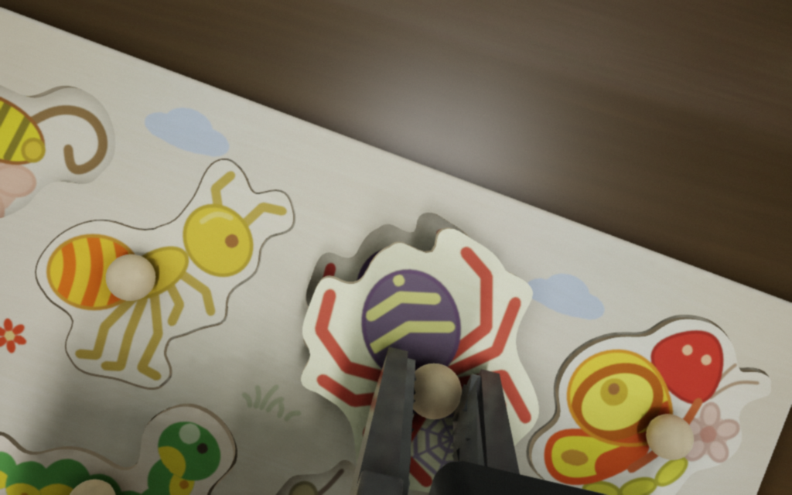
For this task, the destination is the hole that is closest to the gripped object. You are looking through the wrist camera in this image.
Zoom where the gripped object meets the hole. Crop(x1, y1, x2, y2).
crop(220, 55, 660, 495)
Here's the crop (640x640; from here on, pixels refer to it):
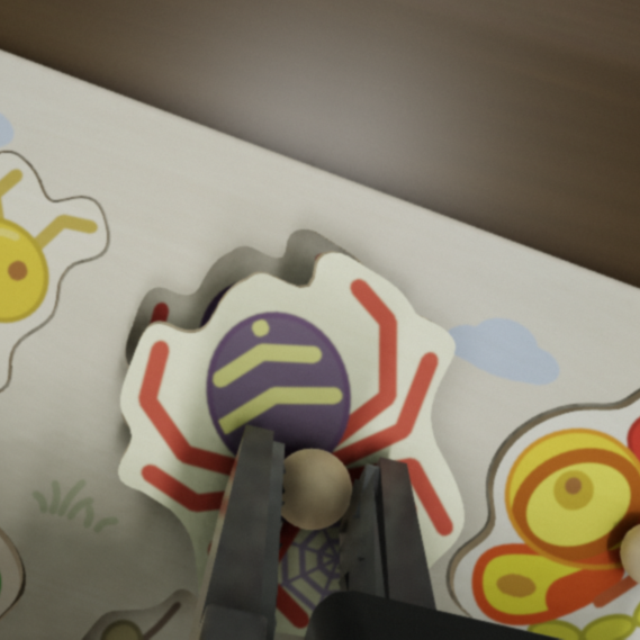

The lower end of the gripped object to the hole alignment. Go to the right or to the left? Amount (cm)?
0.2 cm left

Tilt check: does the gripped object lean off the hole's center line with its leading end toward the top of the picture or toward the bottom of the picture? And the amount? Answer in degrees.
3° up
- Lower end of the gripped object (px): x=300, y=444
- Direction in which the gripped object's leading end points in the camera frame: [-0.06, -0.11, 0.99]
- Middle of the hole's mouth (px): x=278, y=397

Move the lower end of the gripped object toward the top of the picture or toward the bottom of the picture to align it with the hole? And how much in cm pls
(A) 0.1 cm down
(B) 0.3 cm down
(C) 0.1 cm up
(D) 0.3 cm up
D

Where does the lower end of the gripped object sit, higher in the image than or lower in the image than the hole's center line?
Lower
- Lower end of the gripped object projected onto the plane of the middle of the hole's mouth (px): x=286, y=411
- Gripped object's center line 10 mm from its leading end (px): x=307, y=461
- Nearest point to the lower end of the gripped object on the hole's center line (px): x=291, y=428
